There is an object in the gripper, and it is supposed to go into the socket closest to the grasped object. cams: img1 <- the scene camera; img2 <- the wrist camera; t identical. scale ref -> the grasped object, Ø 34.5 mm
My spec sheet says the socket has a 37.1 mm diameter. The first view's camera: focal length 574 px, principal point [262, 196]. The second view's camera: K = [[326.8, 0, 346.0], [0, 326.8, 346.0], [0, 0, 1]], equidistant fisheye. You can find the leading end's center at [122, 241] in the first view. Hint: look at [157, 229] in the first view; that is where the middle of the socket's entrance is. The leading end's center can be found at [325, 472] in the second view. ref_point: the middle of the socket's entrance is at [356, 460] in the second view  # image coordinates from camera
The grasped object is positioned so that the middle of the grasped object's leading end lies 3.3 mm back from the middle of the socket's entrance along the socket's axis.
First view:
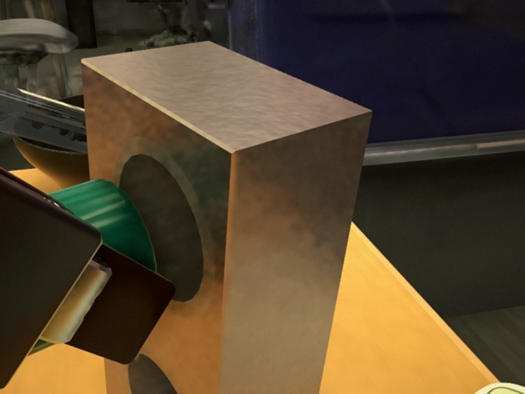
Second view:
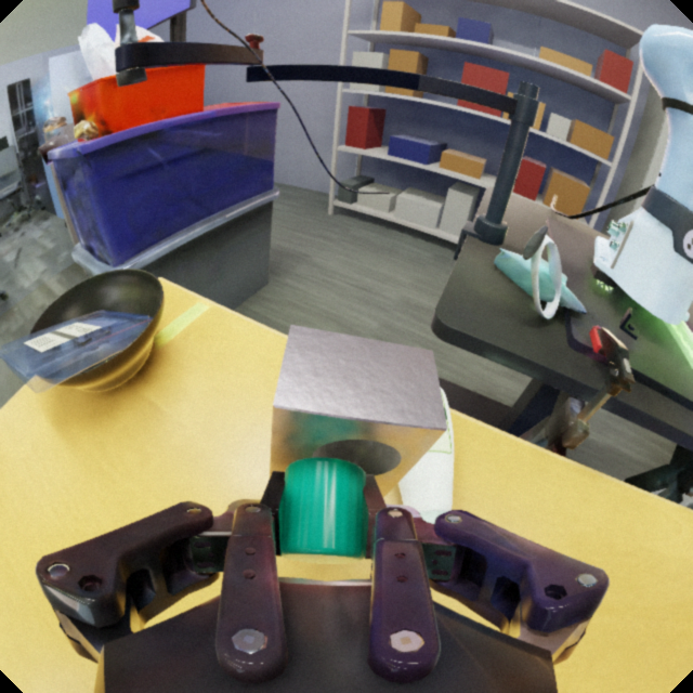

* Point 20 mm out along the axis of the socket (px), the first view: [79, 257]
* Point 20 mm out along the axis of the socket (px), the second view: [355, 505]
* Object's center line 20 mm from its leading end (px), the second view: [323, 516]
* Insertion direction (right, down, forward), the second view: [0.03, -0.70, 0.71]
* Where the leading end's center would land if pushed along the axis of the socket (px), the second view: [326, 465]
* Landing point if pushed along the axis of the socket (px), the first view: [134, 237]
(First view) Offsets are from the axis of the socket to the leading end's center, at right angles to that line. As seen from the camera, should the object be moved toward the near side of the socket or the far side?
near
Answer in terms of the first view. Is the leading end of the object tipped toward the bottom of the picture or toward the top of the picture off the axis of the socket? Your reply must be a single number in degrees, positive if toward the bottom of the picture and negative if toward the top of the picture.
-0.7
